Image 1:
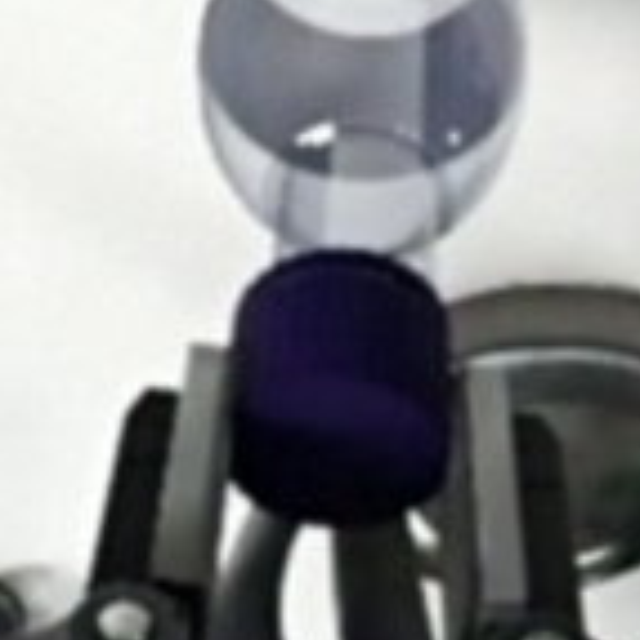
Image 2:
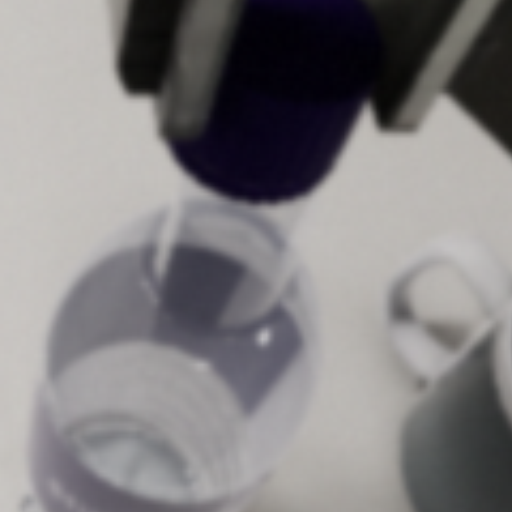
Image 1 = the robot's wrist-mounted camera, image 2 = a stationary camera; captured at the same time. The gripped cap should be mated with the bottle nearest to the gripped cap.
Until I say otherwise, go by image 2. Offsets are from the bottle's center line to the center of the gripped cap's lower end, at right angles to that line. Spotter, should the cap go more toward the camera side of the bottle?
Yes
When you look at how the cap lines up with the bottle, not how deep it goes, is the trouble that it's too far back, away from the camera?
Yes
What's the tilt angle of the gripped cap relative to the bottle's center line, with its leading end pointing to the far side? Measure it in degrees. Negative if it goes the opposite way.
-1
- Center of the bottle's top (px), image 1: [357, 203]
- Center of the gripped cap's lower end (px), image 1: [341, 326]
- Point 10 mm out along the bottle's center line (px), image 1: [355, 243]
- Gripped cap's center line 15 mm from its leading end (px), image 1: [338, 404]
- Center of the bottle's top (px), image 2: [221, 262]
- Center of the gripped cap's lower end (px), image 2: [249, 131]
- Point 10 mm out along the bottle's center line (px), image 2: [233, 235]
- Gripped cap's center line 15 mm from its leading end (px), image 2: [272, 71]
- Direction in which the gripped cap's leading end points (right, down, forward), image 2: [-0.23, 0.58, 0.79]
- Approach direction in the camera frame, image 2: [-0.22, 0.56, 0.80]
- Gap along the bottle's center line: 34.4 mm
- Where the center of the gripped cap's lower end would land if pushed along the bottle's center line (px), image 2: [208, 238]
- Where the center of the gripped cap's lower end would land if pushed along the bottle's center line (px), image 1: [349, 176]
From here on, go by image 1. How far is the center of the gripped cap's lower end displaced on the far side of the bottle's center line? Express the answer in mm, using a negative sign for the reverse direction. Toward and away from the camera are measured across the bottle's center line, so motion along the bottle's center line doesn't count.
-5.6
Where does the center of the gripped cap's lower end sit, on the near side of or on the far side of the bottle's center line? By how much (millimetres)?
5.6 mm to the near side
